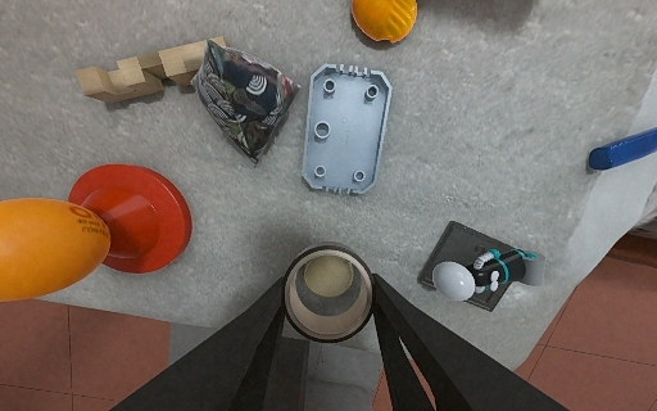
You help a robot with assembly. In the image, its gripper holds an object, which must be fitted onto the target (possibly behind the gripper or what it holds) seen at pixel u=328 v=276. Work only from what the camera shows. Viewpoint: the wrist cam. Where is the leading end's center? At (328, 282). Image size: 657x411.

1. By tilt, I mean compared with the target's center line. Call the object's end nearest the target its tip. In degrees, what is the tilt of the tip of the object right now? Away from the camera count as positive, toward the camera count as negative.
+14°

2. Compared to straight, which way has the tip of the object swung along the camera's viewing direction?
Away from the camera

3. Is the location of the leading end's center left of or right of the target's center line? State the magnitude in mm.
0.2 mm left

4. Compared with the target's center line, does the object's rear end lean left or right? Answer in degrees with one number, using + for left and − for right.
0
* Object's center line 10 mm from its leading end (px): (328, 288)
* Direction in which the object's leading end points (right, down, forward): [0.00, 0.05, 1.00]
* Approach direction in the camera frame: [-0.02, -0.19, 0.98]
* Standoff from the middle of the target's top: 7.6 mm
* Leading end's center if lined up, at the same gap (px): (328, 283)
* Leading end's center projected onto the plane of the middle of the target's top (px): (328, 275)
